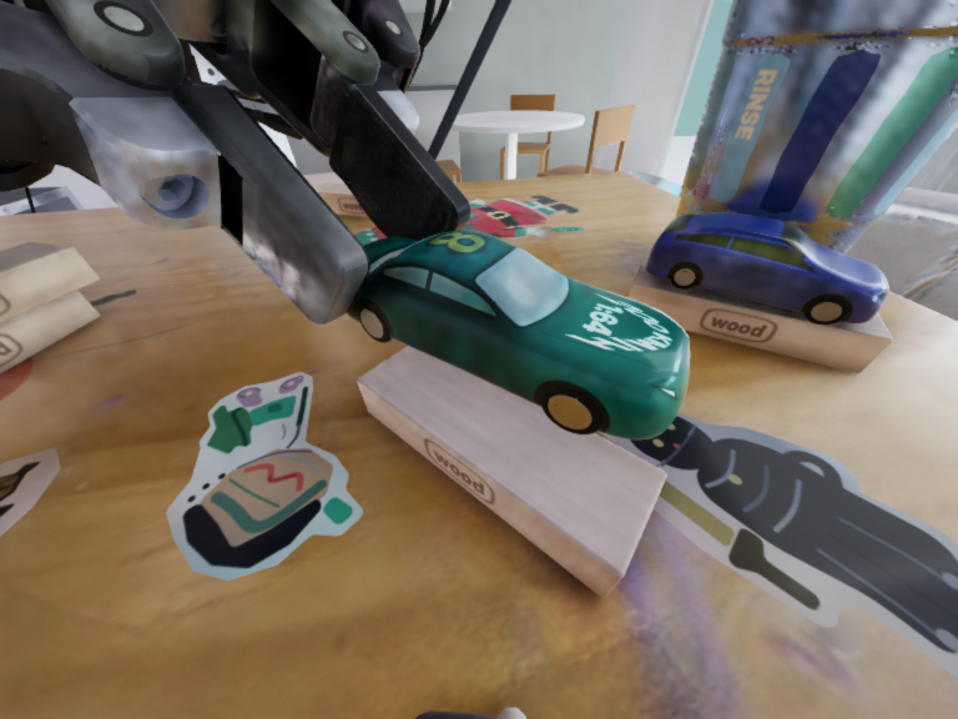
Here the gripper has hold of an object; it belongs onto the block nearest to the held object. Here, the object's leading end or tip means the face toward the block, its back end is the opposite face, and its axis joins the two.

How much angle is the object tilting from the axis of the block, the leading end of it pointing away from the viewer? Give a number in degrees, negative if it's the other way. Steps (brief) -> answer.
Leading end at [488, 344]
20 mm back along its center line: [491, 255]
If it were straight, that would be at [488, 256]
The difference has a component of 1.5 px away from the viewer
At about 2.39 px/mm, that's 1.5 / 2.39 = 0.6 mm
Its back end leans asin(0.6 / 20) = 2° that way, so its leading end points toward the viewer
Final answer: -2
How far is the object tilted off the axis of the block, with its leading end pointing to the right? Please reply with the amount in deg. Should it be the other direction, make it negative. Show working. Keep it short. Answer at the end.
Leading end at [488, 344]
20 mm back along its center line: [491, 255]
If it were straight, that would be at [488, 256]
The difference has a component of 2.7 px to the right
At about 5.61 px/mm, that's 2.7 / 5.61 = 0.5 mm
Its back end leans asin(0.5 / 20) = 1° that way, so its leading end points to the left
Final answer: -1
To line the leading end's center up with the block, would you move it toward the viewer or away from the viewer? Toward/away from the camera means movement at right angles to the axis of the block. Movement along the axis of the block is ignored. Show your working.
Leading end at [488, 344], block at [489, 418]
Gap along the axis ≈ 18.6 mm
Pushed straight on, it lands at [488, 401]
Its miss has a component of 17.3 px away from the viewer
Scale that way ≈ 3.12 px/mm
Offset = 17.3 / 3.12 = 5.5 mm
Final answer: Toward
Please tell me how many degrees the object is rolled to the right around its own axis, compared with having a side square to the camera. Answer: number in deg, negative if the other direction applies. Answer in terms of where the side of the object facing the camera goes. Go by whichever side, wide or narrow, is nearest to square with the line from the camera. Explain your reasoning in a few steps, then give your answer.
Across its leading end, its midline runs from [385, 303] to [638, 403]
Square to the camera, that would run from [345, 340] to [635, 348]
So it's rolled about 31° to the left
Final answer: -31
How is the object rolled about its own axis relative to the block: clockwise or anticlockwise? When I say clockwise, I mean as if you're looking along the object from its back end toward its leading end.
Anticlockwise
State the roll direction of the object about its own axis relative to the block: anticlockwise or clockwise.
Anticlockwise
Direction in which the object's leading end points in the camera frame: [0.00, 0.77, 0.64]
